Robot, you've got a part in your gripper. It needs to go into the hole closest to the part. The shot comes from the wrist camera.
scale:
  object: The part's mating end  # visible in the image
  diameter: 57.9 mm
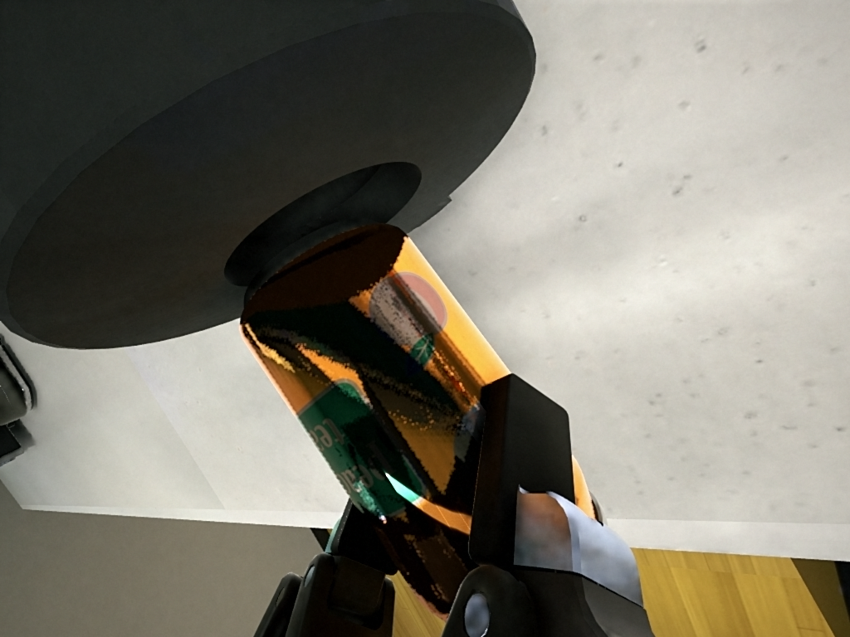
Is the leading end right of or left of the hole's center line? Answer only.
left
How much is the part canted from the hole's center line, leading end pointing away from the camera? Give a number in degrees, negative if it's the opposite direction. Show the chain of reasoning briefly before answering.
If it were straight, the part would be seen about 78° from end-on
It's seen about 68° from end-on
Its back end leans 78 - 68 = 10° closer to the camera, so its leading end points farther from the camera
So: 10
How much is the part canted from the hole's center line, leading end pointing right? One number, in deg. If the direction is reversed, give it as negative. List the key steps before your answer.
Leading end at (319, 269)
50 mm back along its center line: (411, 399)
If it were straight, that would be at (401, 400)
The difference has a component of 9.1 px right
At about 3.2 px/mm, that's 9.1 / 3.2 = 2.8 mm
Its back end leans asin(2.8 / 50) = 3° that way, so its leading end points left
So: -3
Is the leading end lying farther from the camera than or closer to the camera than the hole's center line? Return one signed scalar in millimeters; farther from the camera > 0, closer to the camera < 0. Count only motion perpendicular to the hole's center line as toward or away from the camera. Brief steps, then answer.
Leading end at (319, 269), hole at (332, 231)
Gap along the axis ≈ 4.5 mm
Pushed straight in, it lands at (311, 257)
Its miss has a component of 12.6 px farther from the camera
Scale that way ≈ 0.93 px/mm
Offset = 12.6 / 0.93 = 13.5 mm
So: 13.5
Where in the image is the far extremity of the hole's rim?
(341, 253)
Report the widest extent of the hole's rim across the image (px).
223 px
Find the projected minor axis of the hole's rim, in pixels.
69 px
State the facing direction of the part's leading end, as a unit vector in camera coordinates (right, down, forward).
[-0.59, -0.80, 0.08]
